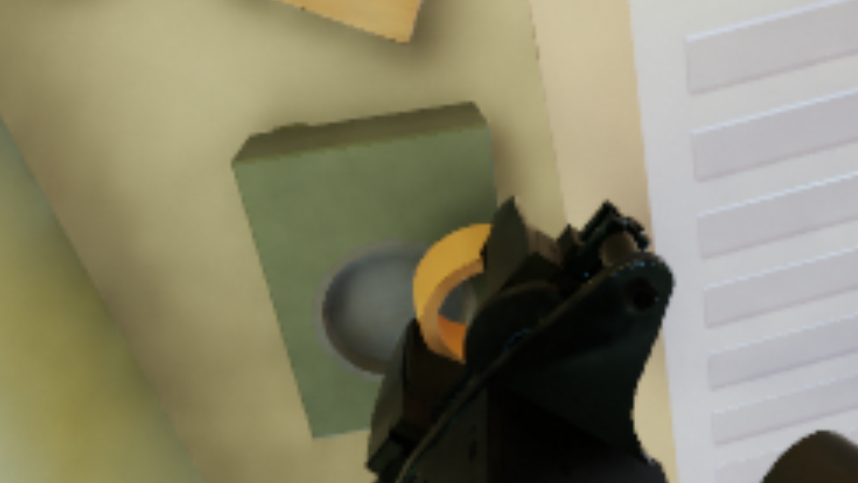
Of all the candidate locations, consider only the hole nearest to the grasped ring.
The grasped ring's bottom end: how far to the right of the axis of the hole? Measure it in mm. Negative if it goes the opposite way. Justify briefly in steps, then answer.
Leading end at (481, 282), hole at (395, 315)
Gap along the axis ≈ 10.1 mm
Pushed straight in, it lands at (476, 268)
Its miss has a component of 87.8 px right
Scale that way ≈ 3.25 px/mm
Offset = 87.8 / 3.25 = 27.0 mm
Answer: 27.0
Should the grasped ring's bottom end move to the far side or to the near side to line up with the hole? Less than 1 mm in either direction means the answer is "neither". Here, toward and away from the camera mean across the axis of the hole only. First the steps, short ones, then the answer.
Leading end at (481, 282), hole at (395, 315)
Gap along the axis ≈ 10.1 mm
Pushed straight in, it lands at (476, 268)
Its miss has a component of 31.9 px to the near side
Scale that way ≈ 2.89 px/mm
Offset = 31.9 / 2.89 = 11.0 mm
Answer: far side
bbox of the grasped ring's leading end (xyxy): [412, 223, 547, 335]
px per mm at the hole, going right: 3.2
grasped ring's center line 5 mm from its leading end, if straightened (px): (483, 290)
